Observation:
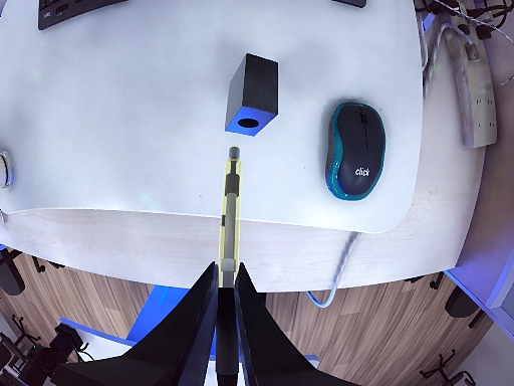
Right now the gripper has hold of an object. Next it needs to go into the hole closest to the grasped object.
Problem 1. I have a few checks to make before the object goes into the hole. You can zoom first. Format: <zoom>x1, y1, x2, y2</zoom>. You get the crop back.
<zoom>170, 100, 280, 210</zoom>
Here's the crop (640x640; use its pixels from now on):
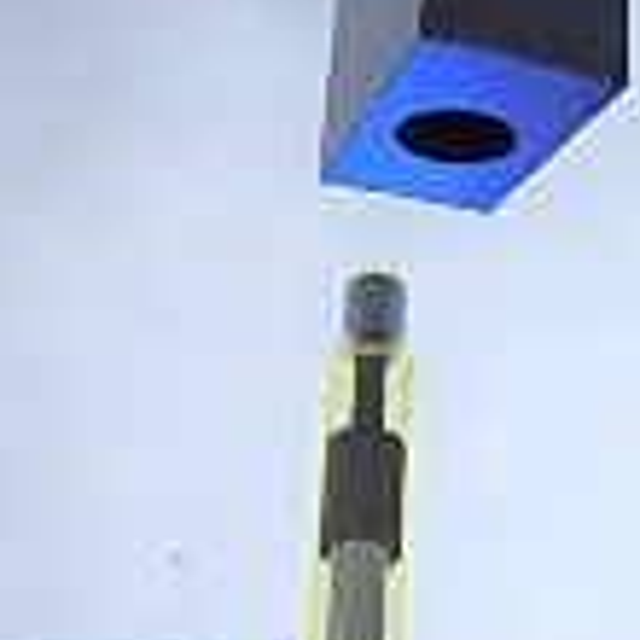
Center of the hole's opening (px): (455, 138)
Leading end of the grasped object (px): (376, 281)
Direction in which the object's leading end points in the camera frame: [0.00, -0.89, 0.45]
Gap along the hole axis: 19.2 mm
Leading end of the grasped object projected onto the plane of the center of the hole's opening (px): (389, 115)
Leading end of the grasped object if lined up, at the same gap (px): (446, 299)
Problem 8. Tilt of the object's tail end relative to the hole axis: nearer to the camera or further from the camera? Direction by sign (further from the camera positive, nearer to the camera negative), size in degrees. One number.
-18.1
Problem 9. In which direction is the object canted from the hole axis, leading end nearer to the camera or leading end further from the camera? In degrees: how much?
Further, 18.1°
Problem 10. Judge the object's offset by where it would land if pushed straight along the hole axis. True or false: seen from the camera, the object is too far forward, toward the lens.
True
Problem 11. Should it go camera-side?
No.
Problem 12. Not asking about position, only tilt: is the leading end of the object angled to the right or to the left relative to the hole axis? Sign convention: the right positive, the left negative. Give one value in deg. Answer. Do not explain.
-0.6
